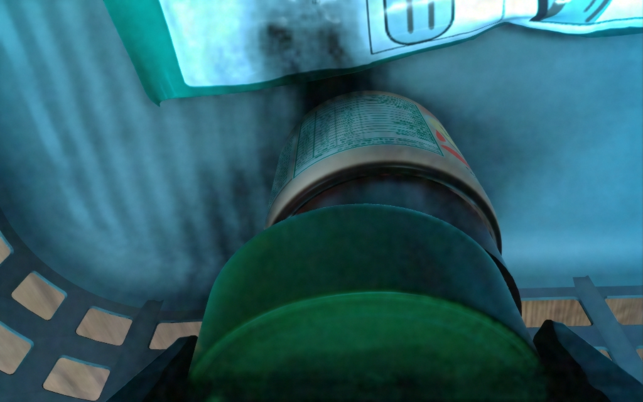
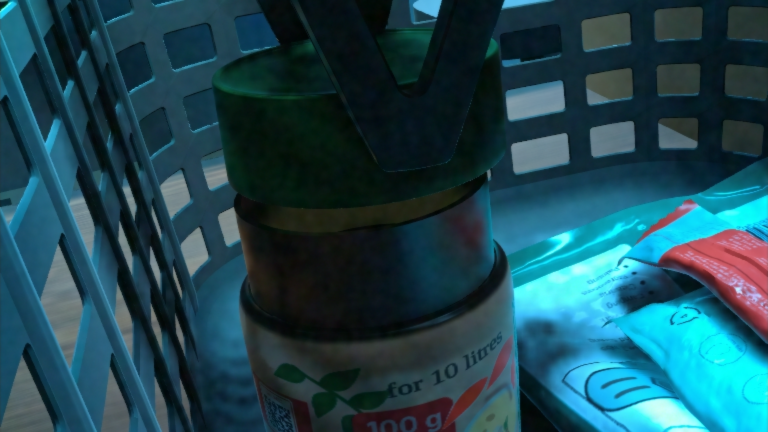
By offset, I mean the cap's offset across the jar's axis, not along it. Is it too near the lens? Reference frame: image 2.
No

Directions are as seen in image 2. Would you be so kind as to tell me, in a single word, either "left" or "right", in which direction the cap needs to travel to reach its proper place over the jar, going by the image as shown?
left

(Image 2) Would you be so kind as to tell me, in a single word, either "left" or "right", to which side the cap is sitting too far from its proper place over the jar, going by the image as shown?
right
